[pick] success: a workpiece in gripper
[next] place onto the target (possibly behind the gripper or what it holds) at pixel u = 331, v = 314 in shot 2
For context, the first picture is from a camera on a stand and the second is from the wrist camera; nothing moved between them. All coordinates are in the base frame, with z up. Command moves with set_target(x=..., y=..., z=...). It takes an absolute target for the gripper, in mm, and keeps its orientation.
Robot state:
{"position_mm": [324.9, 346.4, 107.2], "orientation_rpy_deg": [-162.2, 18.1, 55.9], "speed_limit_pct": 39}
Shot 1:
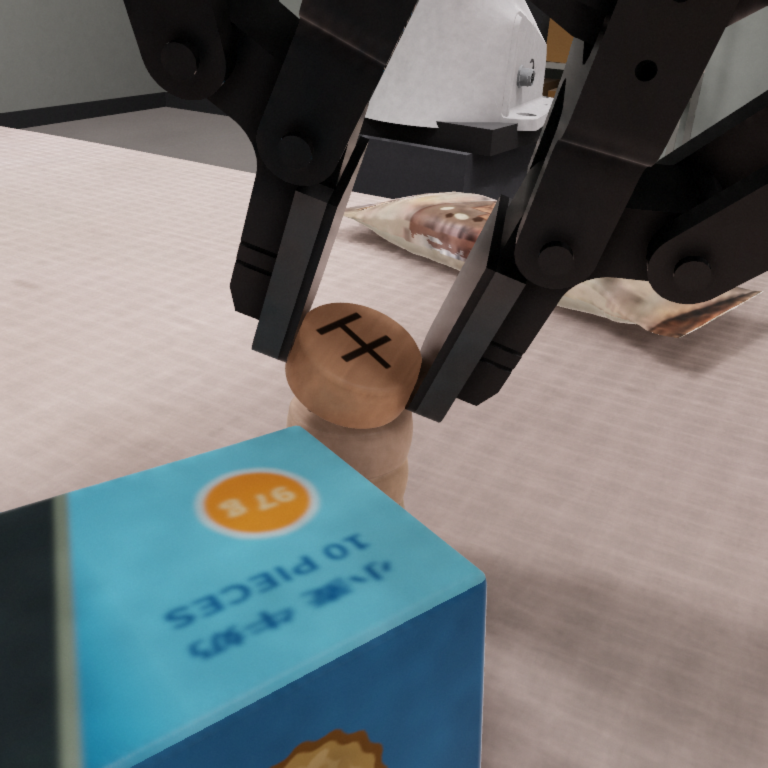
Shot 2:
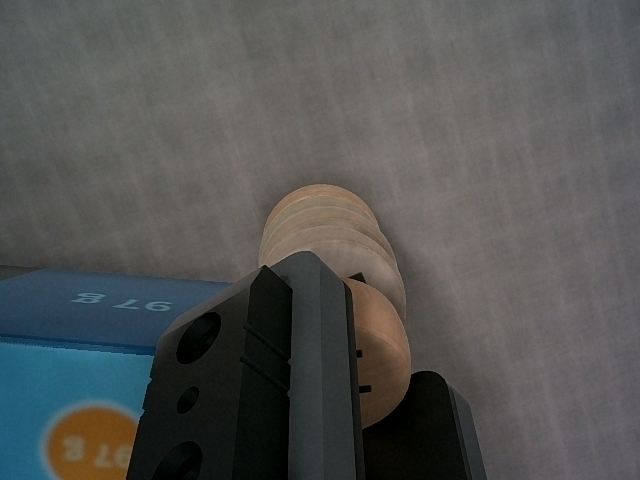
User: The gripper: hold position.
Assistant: set_target(x=324.9, y=346.4, z=107.2)
